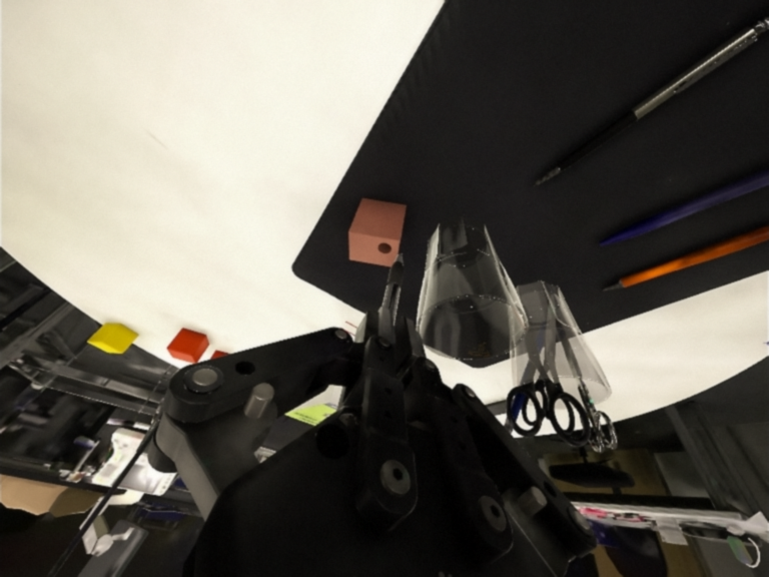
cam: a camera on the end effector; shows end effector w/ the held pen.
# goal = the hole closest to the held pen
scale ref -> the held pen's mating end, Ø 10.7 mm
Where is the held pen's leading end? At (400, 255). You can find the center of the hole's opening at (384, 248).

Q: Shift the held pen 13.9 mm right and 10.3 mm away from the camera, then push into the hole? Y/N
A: No. That move goes the wrong way. Swing the held pen's tail end 5° away from the camera, pivoting on its leading end. Move the held pen 13.9 mm left and 10.3 mm away from the camera. Then guide it straight in.
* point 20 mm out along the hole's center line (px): (380, 264)
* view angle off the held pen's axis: 36°
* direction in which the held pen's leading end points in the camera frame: [0.16, -0.68, 0.72]
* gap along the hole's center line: 15.9 mm
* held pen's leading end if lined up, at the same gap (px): (381, 260)
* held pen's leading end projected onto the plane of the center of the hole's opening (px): (402, 242)
